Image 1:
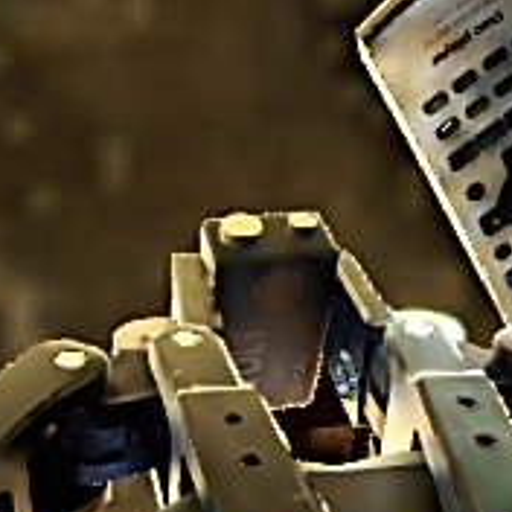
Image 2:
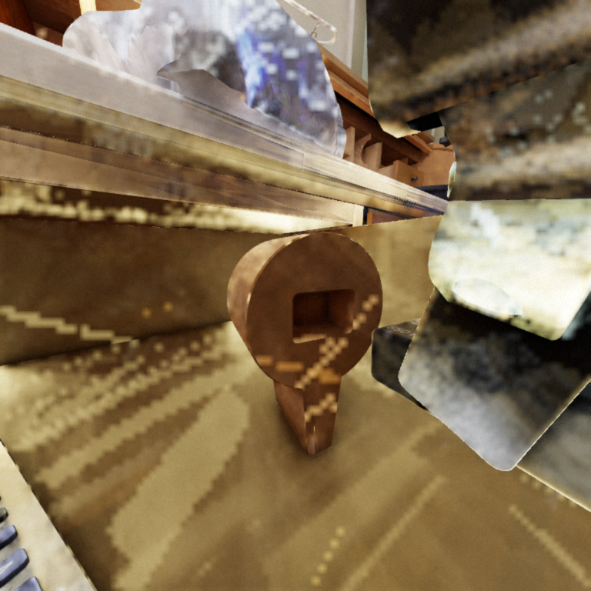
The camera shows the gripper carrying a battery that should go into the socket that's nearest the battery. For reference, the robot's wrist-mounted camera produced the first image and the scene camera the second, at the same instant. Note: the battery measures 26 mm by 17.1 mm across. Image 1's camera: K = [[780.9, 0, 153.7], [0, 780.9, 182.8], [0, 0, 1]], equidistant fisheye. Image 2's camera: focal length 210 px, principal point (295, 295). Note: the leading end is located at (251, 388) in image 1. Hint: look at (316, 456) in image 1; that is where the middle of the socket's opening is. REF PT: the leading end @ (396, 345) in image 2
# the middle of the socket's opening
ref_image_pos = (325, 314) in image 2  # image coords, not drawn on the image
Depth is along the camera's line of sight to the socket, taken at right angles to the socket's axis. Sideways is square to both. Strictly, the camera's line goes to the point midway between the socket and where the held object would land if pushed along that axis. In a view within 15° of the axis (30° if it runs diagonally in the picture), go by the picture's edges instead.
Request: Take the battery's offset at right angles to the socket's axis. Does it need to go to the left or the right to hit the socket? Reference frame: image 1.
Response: right
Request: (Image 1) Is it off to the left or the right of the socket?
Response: left
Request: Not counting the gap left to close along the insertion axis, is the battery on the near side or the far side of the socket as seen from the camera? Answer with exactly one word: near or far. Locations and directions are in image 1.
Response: far
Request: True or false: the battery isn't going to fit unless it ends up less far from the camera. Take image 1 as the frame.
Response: True
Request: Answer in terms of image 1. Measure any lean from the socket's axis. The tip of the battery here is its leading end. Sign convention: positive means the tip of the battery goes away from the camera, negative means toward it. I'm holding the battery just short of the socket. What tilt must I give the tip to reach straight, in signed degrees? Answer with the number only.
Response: -2.9
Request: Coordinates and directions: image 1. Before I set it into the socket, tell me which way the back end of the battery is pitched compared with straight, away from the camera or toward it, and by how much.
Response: Toward the camera by 2.9°
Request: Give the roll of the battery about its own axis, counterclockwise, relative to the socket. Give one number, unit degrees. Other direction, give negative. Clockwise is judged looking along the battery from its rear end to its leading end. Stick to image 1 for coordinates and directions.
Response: 0.9
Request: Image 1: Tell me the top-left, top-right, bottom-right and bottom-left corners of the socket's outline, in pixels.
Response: (254, 435), (355, 423), (379, 476), (272, 491)
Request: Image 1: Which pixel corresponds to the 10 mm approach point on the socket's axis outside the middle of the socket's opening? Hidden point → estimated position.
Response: (323, 429)
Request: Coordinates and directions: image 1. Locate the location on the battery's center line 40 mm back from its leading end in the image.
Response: (268, 254)
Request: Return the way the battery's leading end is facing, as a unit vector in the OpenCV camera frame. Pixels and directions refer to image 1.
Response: [-0.01, 0.85, 0.52]
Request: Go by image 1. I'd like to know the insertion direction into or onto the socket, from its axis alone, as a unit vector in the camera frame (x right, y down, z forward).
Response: [-0.03, 0.88, 0.48]
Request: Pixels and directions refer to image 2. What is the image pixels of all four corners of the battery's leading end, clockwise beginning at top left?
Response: (369, 328), (421, 316), (418, 359), (368, 377)
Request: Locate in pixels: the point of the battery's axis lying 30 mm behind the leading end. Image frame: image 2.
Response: (515, 391)
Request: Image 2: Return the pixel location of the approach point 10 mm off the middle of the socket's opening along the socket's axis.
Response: (341, 322)
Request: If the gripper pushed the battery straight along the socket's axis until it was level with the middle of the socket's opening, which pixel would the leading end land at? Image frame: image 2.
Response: (358, 328)
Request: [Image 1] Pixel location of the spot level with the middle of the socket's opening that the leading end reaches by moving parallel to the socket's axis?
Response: (243, 440)
